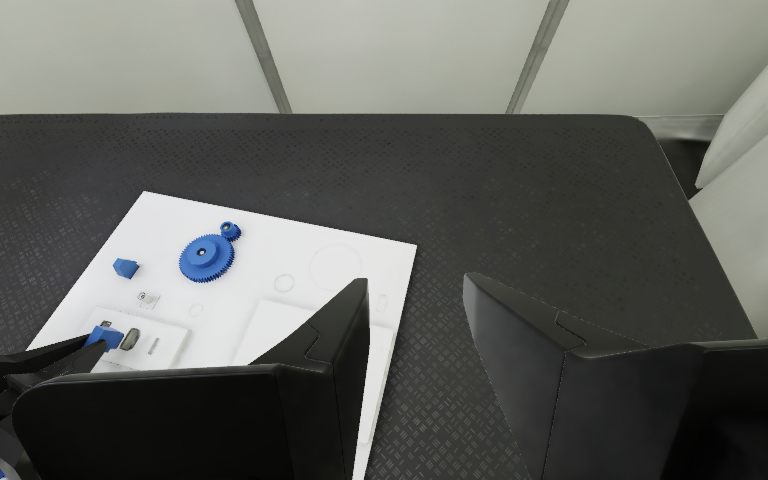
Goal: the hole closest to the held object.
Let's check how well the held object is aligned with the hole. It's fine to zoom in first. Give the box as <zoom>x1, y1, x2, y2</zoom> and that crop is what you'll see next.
<zoom>60, 300, 160, 400</zoom>
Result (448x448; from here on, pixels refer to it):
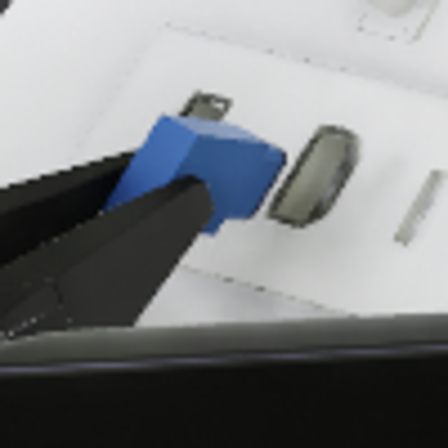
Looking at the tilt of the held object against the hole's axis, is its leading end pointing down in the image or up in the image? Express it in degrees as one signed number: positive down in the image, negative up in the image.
-12
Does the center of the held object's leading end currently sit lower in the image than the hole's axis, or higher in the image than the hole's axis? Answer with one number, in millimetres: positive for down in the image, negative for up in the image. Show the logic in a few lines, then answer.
Leading end at (259,182), hole at (318,176)
Gap along the axis ≈ 15.9 mm
Pushed straight in, it lands at (305,200)
Its miss has a component of 27.5 px down in the image
Scale that way ≈ 4.95 px/mm
Offset = 27.5 / 4.95 = 5.6 mm
Answer: 5.6
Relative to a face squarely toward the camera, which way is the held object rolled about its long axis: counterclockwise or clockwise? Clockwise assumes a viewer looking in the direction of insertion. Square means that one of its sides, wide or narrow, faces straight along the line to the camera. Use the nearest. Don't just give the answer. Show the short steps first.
Across its leading end, its midline runs from (237,218) to (280,147)
Square to the camera, that would run from (246,220) to (272,145)
So it's rolled about 17° clockwise
Answer: clockwise
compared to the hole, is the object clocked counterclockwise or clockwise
clockwise
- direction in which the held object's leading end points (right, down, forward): [0.19, 0.35, 0.92]
